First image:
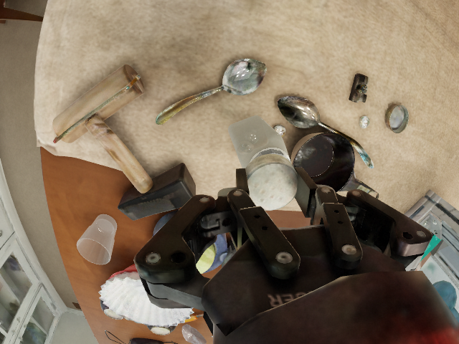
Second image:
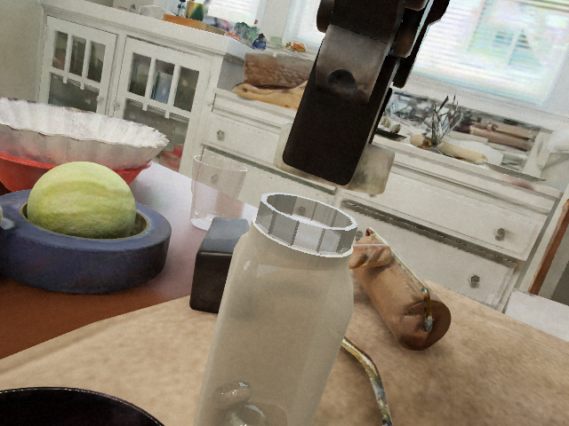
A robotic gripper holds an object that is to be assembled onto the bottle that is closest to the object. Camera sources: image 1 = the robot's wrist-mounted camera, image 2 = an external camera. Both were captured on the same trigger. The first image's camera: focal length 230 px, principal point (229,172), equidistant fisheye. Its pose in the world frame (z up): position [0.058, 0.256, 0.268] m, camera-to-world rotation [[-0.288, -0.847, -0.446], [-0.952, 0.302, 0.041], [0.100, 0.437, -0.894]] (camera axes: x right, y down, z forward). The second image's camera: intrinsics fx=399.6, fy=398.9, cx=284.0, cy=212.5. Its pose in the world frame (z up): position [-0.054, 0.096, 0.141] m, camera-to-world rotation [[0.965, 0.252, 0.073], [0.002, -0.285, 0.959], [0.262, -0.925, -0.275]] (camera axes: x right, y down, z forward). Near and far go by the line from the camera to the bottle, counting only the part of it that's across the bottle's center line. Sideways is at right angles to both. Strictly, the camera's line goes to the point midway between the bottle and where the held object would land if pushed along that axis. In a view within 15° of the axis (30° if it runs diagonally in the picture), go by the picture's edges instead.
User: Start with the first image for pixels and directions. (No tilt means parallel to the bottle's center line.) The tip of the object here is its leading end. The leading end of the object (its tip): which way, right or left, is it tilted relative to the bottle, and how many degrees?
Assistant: Right, 5°
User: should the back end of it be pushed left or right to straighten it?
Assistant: right
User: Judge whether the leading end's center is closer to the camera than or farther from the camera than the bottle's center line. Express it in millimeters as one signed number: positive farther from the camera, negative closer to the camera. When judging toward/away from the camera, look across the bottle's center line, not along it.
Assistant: -5
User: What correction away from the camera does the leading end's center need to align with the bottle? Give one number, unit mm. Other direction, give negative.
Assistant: +5
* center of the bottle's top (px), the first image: (272,173)
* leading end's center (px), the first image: (268,177)
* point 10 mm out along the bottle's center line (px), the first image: (275,178)
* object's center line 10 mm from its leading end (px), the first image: (270,184)
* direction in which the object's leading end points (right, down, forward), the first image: [-0.02, -0.48, 0.88]
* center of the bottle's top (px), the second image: (309,209)
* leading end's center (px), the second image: (326,179)
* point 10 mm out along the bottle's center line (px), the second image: (317,182)
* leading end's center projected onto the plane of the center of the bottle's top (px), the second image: (318,207)
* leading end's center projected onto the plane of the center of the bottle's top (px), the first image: (265,171)
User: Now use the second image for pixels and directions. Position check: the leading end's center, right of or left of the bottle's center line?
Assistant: right
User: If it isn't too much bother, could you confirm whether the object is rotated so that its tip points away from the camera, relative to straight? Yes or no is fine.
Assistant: No
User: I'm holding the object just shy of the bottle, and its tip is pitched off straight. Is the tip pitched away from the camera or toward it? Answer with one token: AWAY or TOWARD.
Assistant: TOWARD
